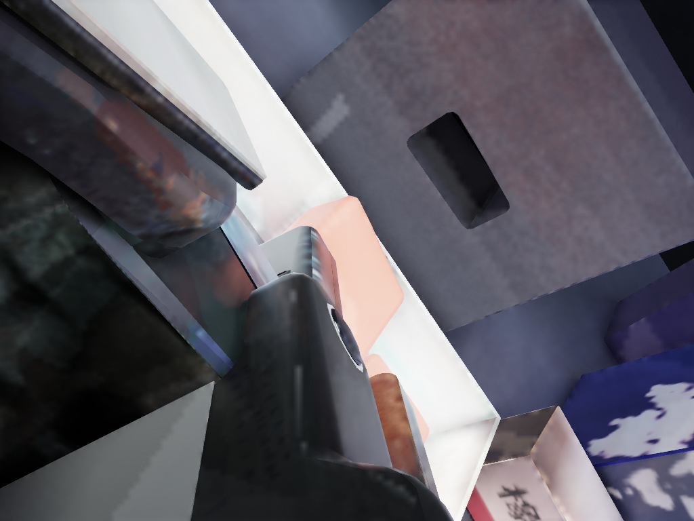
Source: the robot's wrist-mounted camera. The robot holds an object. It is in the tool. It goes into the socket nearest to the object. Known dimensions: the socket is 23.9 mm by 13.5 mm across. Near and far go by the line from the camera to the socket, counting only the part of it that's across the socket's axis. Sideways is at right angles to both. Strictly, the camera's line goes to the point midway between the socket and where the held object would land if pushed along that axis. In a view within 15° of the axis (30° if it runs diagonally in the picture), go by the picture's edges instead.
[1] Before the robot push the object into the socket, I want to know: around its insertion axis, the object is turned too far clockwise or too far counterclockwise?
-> Too far clockwise

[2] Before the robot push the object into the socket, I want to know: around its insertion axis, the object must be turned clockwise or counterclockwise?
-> Counterclockwise

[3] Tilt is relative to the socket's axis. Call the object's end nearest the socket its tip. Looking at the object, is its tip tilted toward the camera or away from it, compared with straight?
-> toward

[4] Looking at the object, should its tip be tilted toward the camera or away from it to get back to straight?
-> away

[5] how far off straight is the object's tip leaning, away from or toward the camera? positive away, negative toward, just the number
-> -4°

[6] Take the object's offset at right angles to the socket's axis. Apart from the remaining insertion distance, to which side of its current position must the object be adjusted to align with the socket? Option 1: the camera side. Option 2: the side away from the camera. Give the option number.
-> 1

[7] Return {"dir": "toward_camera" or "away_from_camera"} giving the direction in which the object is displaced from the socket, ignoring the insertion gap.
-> {"dir": "away_from_camera"}

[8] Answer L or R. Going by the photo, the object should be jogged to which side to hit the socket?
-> R

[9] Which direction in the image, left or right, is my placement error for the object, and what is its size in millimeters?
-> Left, 4.9 mm

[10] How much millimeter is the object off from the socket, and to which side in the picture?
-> 4.9 mm to the left
